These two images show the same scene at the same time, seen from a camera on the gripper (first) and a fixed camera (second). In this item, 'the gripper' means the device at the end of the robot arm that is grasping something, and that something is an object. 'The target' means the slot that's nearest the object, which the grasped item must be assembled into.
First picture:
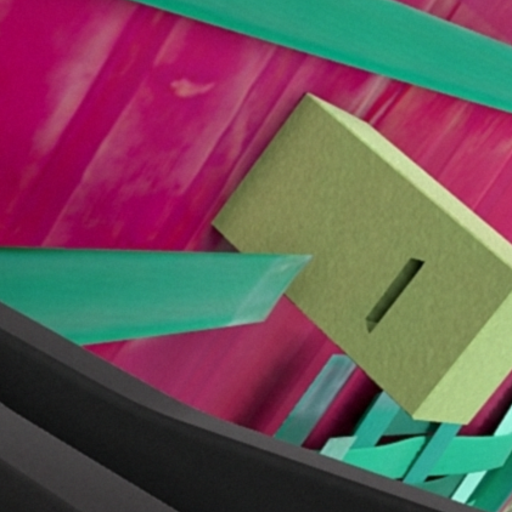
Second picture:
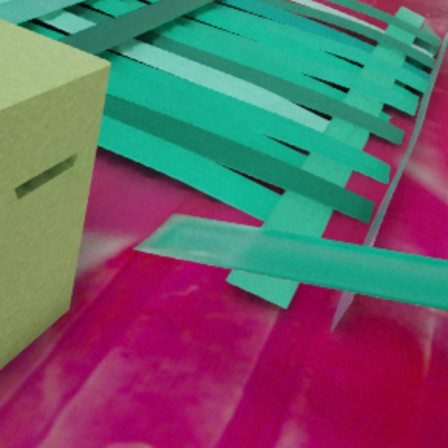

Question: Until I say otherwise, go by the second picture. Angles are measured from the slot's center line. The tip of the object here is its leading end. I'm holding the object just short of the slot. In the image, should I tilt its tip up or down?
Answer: Up
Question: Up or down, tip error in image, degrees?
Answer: Down 11°
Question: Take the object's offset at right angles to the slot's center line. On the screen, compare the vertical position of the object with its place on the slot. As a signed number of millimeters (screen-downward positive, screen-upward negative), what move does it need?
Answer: -2.0 mm
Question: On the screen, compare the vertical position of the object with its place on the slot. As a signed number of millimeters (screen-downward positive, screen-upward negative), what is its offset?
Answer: +2.0 mm
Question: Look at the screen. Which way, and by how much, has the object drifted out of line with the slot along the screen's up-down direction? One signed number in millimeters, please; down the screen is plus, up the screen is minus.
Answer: +2.0 mm
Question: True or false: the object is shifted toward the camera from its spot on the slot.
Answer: False
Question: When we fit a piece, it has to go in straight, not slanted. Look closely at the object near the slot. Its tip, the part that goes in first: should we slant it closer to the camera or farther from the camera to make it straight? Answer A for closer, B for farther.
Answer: A
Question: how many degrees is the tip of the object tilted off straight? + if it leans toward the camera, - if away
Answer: -10°
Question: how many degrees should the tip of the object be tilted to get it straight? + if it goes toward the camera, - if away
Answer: +10°
